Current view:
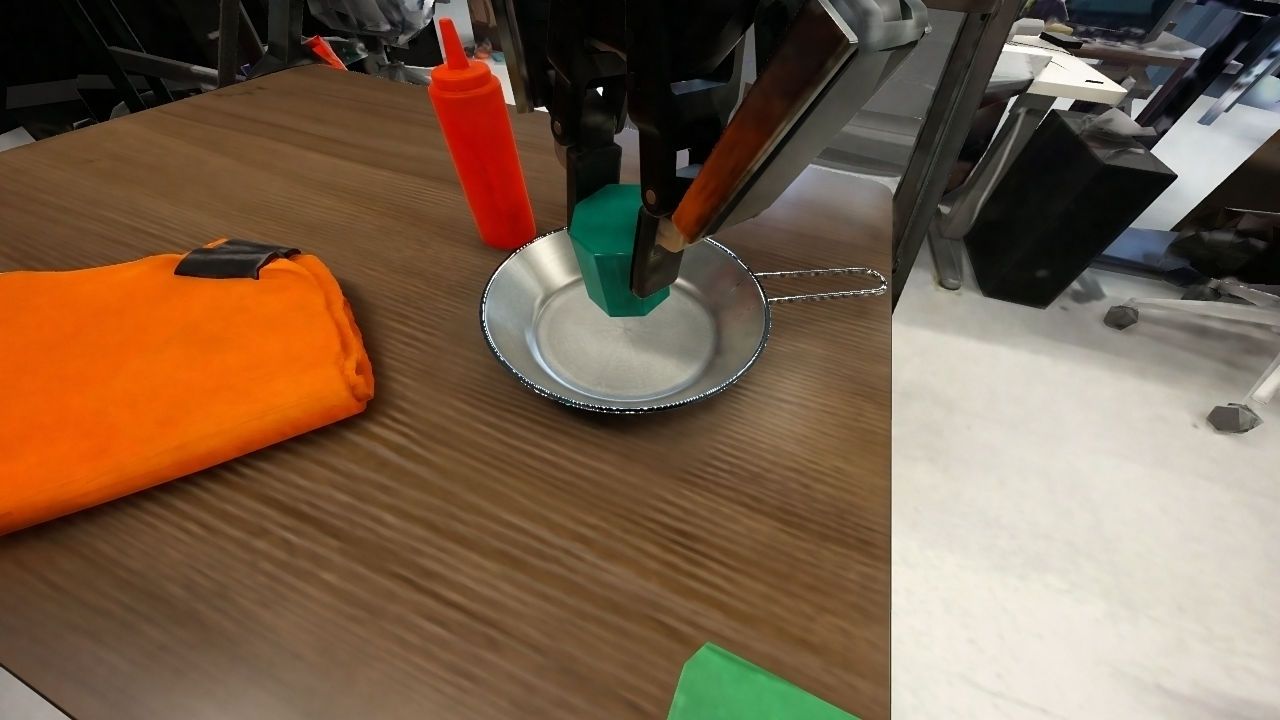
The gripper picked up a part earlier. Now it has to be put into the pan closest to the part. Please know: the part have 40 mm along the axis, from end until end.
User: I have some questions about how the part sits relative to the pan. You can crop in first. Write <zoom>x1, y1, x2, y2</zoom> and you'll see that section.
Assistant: <zoom>400, 100, 910, 610</zoom>
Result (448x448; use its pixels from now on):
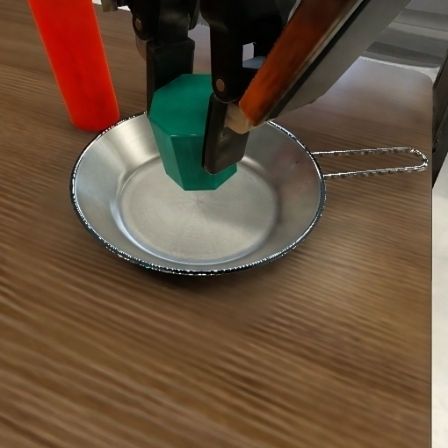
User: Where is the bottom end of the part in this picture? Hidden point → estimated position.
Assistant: (202, 161)
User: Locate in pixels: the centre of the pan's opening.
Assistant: (199, 171)
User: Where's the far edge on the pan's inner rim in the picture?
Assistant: (201, 107)
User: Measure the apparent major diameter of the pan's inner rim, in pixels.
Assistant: 244 px
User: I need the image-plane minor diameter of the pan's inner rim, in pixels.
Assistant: 160 px
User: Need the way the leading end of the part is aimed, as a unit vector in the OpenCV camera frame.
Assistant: [0.09, 0.48, 0.87]
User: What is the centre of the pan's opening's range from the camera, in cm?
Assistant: 20.9 cm
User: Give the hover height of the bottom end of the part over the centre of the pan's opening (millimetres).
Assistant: 8.9 mm
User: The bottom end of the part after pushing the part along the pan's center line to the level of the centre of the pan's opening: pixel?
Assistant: (201, 174)
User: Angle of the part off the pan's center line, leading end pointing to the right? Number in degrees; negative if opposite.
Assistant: 8
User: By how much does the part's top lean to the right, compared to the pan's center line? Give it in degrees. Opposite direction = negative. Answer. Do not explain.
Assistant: -8
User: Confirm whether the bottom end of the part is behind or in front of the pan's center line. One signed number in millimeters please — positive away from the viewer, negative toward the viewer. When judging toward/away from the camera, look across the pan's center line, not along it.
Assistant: -2.2
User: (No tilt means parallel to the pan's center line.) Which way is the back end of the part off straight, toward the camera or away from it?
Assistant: Toward the camera, by 13°.
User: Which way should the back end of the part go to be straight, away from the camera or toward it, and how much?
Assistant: Away from the camera, 13 degrees.
